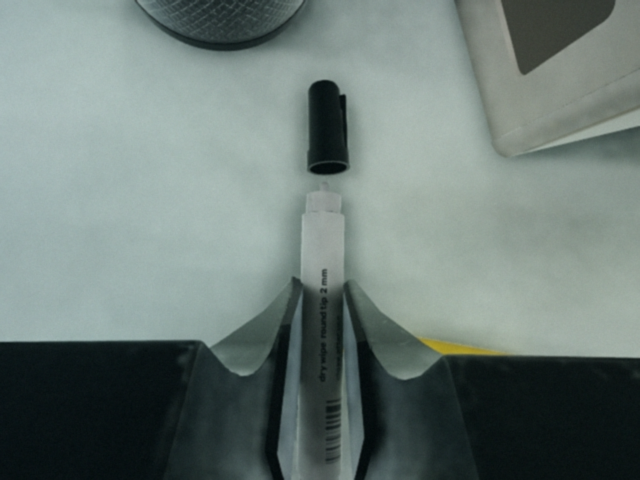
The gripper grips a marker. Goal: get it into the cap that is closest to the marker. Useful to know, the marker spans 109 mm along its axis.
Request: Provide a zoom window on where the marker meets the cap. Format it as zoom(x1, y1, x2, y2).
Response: zoom(230, 130, 400, 300)
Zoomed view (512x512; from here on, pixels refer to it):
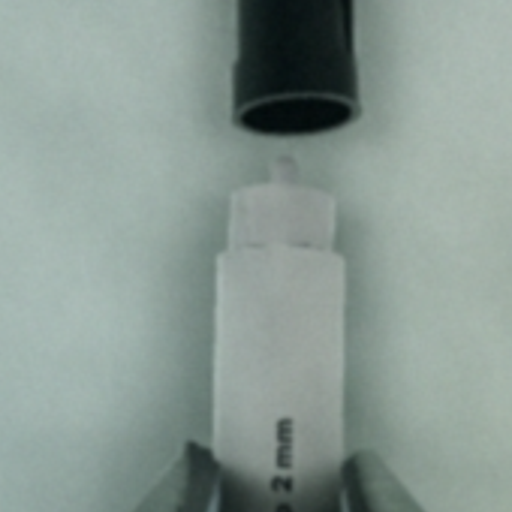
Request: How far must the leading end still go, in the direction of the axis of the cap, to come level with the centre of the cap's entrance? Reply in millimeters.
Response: 5.2 mm
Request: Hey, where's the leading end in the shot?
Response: [285, 157]
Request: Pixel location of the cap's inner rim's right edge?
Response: [352, 112]
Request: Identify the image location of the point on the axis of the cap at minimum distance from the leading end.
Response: [299, 156]
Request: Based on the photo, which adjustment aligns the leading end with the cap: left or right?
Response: right
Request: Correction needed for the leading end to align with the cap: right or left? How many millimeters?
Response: 1.8 mm right
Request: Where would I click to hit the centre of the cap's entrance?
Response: [296, 116]
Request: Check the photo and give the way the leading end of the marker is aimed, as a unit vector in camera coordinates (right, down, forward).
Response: [0.02, -0.99, 0.16]
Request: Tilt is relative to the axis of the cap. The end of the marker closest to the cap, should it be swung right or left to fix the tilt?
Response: It should be swung left.
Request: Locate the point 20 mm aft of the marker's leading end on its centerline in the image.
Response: [282, 314]
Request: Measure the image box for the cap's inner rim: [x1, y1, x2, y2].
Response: [241, 96, 352, 133]
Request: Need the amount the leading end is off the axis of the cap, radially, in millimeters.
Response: 1.8
